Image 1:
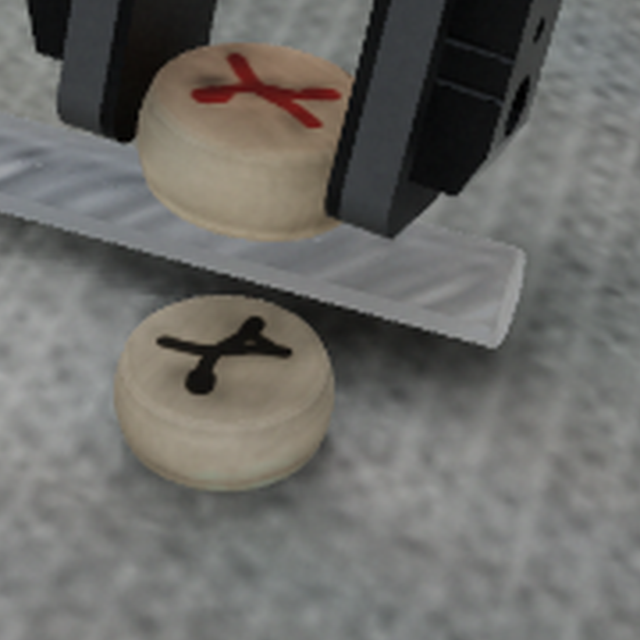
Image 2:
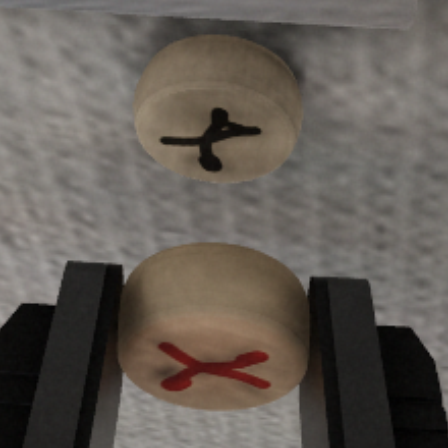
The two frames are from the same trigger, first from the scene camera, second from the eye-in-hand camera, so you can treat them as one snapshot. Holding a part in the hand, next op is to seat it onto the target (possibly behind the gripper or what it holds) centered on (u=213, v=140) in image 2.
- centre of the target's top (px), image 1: [225, 353]
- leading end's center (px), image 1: [252, 184]
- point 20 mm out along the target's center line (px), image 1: [228, 210]
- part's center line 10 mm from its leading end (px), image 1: [264, 102]
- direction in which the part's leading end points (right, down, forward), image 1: [-0.13, 0.82, 0.56]
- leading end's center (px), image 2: [214, 291]
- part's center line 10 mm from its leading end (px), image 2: [211, 360]
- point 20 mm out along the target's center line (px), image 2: [197, 259]
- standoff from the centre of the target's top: 24.3 mm
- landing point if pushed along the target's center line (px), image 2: [232, 143]
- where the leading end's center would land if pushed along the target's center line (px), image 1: [246, 361]
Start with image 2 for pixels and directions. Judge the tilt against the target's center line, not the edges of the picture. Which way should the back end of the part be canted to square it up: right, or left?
It should be canted left.
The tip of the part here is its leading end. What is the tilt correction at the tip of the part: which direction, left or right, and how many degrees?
Right, 3°
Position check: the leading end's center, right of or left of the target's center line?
right
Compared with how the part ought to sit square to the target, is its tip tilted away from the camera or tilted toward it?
Away from the camera
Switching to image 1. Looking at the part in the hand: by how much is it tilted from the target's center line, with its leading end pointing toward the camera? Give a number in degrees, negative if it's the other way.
3
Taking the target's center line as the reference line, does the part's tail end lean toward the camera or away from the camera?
away
